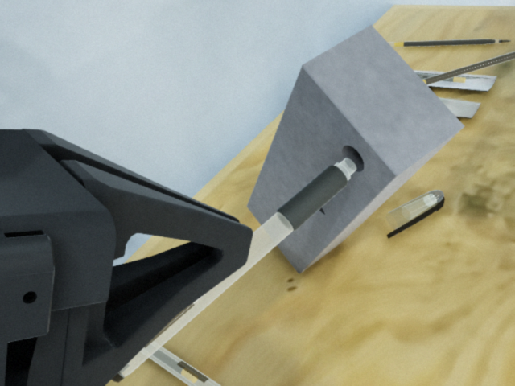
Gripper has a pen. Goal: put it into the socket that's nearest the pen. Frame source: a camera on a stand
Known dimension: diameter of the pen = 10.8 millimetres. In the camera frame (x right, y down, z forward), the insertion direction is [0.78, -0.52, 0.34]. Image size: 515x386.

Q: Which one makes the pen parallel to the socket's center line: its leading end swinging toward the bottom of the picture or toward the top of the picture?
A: Down

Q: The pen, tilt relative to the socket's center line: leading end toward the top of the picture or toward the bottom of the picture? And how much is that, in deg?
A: Up, 6°

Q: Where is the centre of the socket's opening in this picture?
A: [352, 158]

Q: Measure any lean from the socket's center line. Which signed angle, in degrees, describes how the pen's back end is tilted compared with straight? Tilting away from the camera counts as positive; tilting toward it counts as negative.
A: +5°

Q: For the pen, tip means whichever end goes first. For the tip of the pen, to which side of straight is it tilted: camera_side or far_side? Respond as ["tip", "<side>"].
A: ["tip", "camera_side"]

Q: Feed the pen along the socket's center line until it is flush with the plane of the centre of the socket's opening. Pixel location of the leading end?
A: [355, 160]

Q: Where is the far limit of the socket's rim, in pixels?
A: [346, 163]

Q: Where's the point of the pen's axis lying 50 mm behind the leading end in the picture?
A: [260, 242]

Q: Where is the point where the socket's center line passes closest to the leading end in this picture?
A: [347, 162]

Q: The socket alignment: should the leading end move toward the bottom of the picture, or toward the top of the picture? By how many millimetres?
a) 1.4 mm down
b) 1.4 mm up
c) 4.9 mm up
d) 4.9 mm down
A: b

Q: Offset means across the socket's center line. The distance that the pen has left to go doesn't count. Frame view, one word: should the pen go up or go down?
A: up

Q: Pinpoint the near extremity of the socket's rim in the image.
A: [359, 153]

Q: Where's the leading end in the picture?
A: [350, 164]

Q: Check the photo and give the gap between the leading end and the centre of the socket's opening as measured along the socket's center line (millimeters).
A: 2.9 mm

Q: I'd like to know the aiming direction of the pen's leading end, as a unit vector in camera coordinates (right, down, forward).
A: [0.74, -0.62, 0.26]
